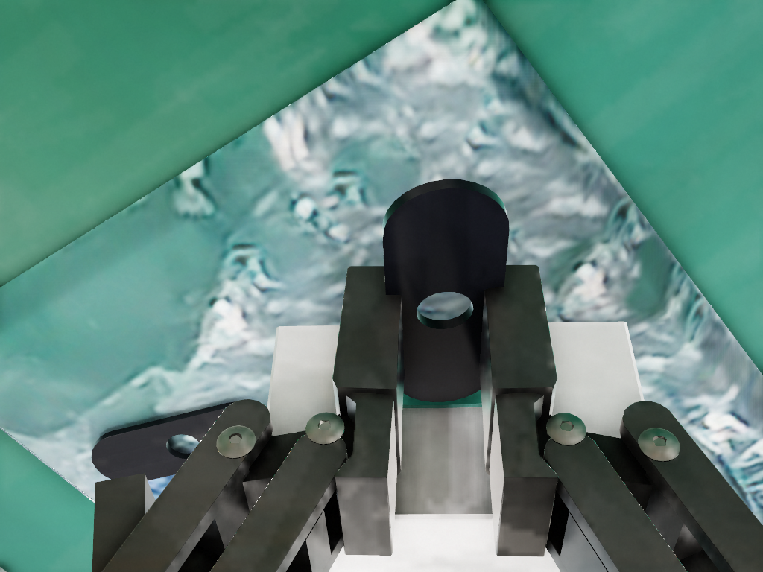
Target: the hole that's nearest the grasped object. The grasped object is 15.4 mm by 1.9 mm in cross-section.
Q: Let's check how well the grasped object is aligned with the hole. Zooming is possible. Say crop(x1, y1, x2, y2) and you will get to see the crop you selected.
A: crop(270, 170, 650, 550)
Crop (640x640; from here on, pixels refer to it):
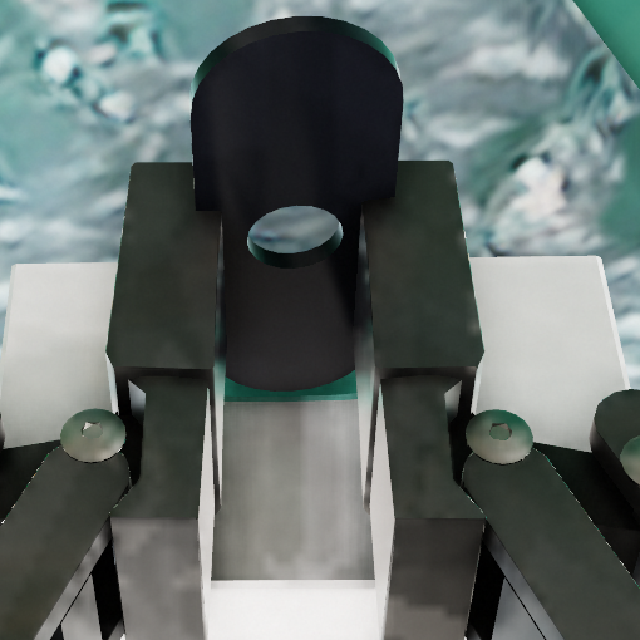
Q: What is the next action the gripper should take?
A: Roll the grasped object 4 degrees clockwise, as seen from its back end. Move the grasped object 0.0019 m away from the camera. Then guide it straight in.
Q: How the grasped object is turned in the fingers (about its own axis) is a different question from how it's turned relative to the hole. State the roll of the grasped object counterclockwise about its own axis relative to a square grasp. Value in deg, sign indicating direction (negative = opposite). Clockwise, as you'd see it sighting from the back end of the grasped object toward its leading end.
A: 6
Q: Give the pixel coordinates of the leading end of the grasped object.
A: [291, 383]
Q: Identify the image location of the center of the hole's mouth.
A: [282, 372]
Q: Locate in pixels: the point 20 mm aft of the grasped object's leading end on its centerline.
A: [293, 238]
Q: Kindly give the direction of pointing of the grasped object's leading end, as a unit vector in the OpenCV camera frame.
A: [0.04, 0.67, 0.74]
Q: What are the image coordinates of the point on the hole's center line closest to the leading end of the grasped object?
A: [282, 366]
